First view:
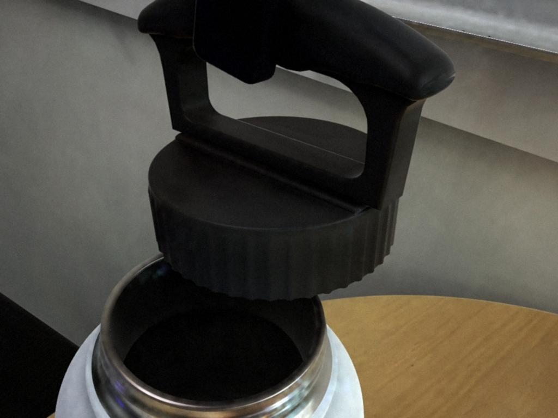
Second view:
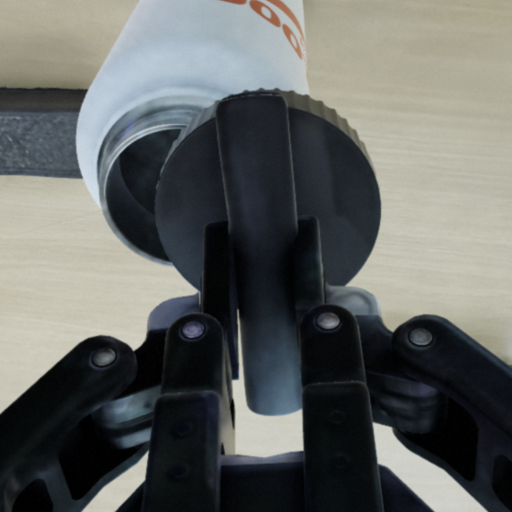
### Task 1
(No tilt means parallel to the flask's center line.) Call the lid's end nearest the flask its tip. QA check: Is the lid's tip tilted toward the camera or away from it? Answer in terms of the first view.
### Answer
The tip is tilted 6° toward the camera.
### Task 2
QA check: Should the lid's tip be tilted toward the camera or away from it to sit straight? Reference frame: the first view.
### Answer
The tip should be tilted 6° away from the camera.
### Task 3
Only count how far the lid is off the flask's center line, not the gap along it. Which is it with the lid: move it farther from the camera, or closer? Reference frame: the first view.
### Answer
Move it closer to the camera, 27 mm.
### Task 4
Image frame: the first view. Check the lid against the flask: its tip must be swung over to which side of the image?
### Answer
Left
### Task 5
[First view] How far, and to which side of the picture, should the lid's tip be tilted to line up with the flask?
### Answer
5° to the left
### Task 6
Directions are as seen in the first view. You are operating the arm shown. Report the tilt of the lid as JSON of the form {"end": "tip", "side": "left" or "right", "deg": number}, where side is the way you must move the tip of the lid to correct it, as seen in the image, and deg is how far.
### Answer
{"end": "tip", "side": "left", "deg": 5}
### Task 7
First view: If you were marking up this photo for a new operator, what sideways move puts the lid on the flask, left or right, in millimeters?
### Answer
Left, 15 mm
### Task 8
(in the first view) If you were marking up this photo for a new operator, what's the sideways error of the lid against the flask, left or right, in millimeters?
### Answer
Right, 15 mm
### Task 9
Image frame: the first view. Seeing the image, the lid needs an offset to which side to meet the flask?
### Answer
The left
